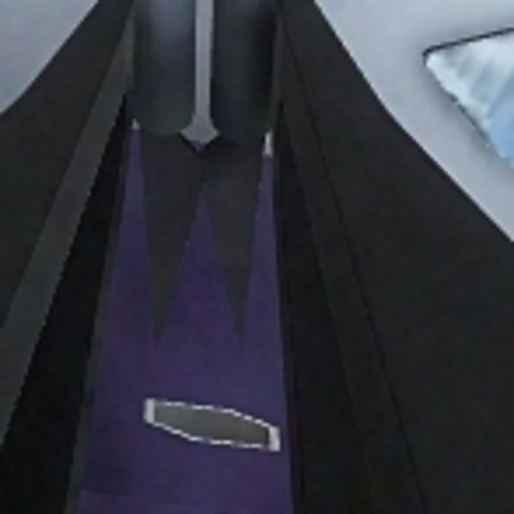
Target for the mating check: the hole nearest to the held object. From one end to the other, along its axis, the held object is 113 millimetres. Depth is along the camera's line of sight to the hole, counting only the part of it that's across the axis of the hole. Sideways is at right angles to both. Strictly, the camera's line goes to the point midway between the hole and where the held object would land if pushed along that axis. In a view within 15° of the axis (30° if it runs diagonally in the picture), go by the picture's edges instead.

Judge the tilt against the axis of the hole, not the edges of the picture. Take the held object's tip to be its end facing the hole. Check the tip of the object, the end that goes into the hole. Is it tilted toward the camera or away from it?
Away from it
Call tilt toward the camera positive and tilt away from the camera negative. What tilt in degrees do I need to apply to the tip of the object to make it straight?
+6°
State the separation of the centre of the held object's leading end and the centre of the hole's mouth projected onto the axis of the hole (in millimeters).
4.7 mm
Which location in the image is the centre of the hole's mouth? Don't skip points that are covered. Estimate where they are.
[212, 424]
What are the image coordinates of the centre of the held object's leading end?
[198, 349]
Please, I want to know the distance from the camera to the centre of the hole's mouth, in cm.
15.6 cm
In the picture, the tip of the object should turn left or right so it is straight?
left
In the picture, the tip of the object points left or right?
right
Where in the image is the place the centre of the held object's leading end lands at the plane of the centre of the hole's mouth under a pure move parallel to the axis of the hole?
[190, 373]
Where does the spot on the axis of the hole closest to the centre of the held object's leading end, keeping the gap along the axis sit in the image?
[221, 400]
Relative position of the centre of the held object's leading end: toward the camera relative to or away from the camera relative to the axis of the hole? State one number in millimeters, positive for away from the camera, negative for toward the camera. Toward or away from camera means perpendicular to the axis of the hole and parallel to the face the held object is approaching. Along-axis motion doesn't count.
4.6
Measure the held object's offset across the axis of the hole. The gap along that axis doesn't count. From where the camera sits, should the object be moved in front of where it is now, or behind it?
in front
